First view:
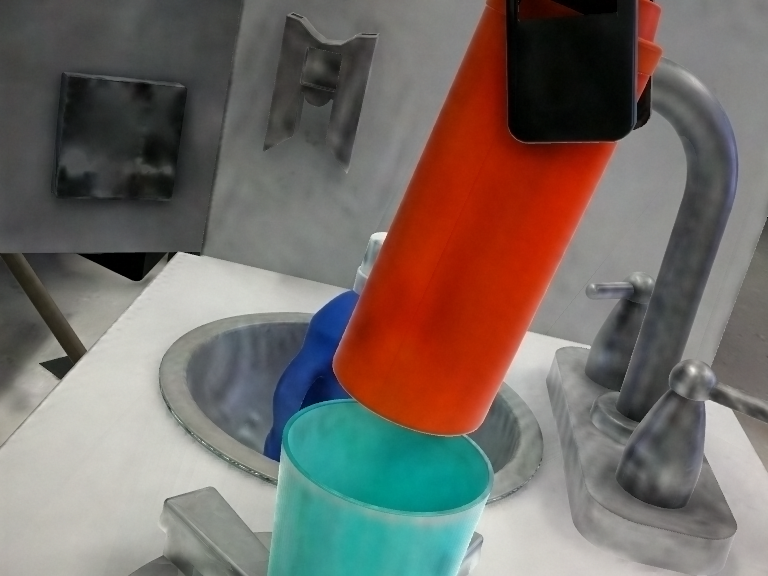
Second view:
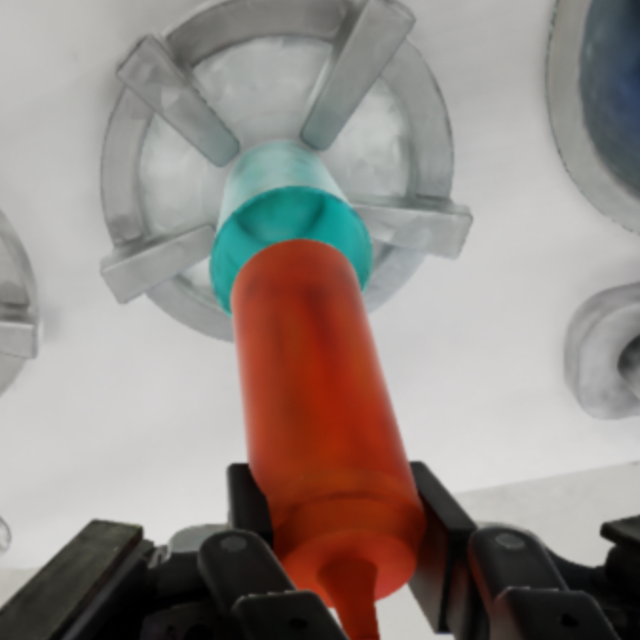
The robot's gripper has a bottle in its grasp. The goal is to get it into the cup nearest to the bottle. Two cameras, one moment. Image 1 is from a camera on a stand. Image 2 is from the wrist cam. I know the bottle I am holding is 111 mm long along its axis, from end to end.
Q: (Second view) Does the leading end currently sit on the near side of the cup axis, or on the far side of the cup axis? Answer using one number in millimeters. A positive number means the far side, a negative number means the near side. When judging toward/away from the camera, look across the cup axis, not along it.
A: 1
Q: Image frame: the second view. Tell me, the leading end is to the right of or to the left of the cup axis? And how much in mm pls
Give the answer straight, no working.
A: 0 mm
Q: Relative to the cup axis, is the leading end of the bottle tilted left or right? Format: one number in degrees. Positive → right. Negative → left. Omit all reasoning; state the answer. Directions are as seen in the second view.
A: -1
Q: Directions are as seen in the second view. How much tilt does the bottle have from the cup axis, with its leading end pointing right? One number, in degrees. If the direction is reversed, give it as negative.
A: -1
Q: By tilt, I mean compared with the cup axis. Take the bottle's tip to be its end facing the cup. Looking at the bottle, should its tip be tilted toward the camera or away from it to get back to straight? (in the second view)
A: away
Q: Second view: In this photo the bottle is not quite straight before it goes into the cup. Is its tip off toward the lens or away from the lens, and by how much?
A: Toward the lens, 8°
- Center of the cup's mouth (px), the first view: (389, 451)
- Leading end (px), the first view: (406, 391)
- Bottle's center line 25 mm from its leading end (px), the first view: (449, 292)
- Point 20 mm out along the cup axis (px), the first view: (408, 373)
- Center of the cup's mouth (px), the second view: (290, 268)
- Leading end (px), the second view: (293, 293)
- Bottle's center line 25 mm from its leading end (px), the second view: (304, 347)
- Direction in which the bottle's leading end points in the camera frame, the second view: [-0.01, -0.71, 0.70]
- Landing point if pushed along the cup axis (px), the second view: (289, 270)
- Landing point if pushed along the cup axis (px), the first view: (391, 452)
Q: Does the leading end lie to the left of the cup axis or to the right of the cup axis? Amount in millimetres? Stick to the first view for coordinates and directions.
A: 1 mm right
